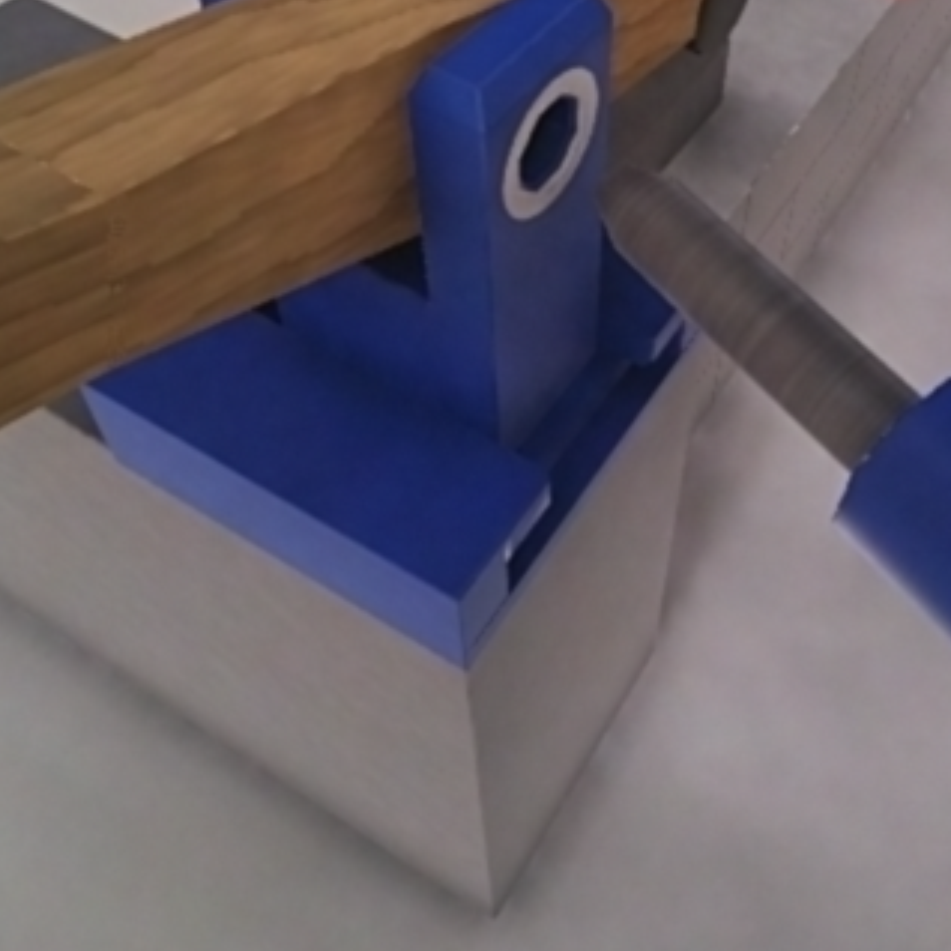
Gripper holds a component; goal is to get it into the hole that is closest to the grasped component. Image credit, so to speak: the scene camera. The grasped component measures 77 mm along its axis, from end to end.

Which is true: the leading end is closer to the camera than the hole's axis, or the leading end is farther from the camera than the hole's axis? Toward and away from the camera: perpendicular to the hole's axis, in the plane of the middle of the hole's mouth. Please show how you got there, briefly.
Leading end at (613, 182), hole at (551, 143)
Gap along the axis ≈ 8.0 mm
Pushed straight in, it lands at (536, 145)
Its miss has a component of 13.4 px closer to the camera
Scale that way ≈ 4.51 px/mm
Offset = 13.4 / 4.51 = 3.0 mm
=> closer
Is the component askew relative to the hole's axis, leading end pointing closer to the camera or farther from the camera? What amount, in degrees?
13° farther
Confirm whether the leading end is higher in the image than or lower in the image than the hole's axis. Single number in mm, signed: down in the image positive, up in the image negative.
0.8
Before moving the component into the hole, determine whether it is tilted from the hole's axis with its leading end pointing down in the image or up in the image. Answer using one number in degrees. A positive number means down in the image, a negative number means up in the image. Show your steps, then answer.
Leading end at (613, 182)
30 mm back along its center line: (860, 411)
If it were straight, that would be at (927, 334)
The difference has a component of 94.3 px down in the image
At about 12.71 px/mm, that's 94.3 / 12.71 = 7.4 mm
Its back end leans asin(7.4 / 30) = 14° that way, so its leading end points up in the image
=> -14
